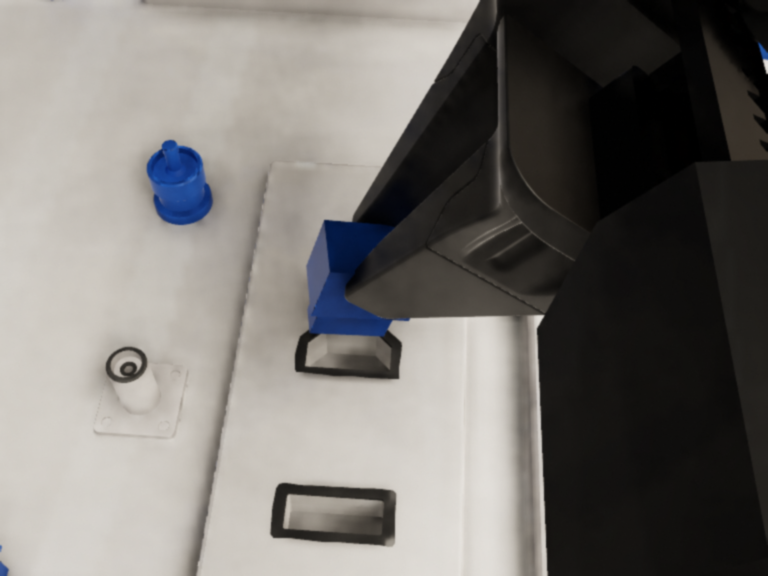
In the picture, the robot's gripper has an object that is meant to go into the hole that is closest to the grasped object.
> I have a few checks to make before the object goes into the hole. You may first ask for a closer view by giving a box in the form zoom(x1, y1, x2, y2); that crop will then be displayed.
zoom(250, 290, 410, 450)
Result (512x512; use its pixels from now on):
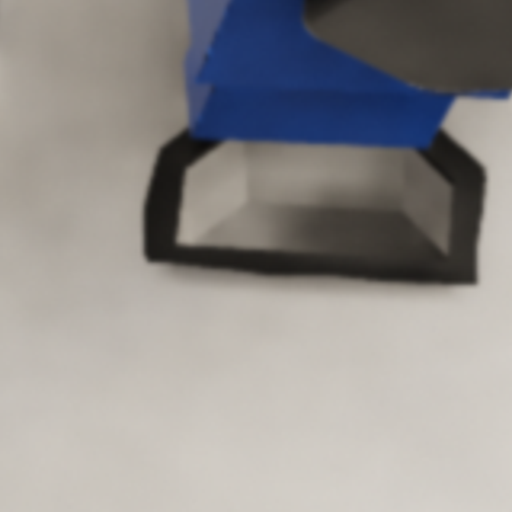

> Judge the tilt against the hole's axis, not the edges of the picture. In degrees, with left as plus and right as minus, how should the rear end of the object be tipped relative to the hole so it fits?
+16°

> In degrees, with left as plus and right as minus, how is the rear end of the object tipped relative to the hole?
-16°

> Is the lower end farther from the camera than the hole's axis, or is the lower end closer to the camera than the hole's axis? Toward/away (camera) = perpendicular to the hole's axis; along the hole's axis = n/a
farther

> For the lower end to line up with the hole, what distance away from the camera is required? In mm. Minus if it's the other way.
-4.1

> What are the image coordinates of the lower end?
(304, 91)

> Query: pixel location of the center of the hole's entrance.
(317, 189)

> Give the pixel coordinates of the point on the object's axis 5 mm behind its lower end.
(324, 52)

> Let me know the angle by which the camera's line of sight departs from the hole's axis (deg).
30

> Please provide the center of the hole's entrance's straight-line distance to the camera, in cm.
20.0 cm

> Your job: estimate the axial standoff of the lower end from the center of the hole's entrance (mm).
6.1

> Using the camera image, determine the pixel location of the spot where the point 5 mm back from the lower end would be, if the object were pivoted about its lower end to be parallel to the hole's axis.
(303, 51)

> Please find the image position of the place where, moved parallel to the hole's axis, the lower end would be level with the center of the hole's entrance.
(306, 138)

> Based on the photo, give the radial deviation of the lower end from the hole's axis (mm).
4.2
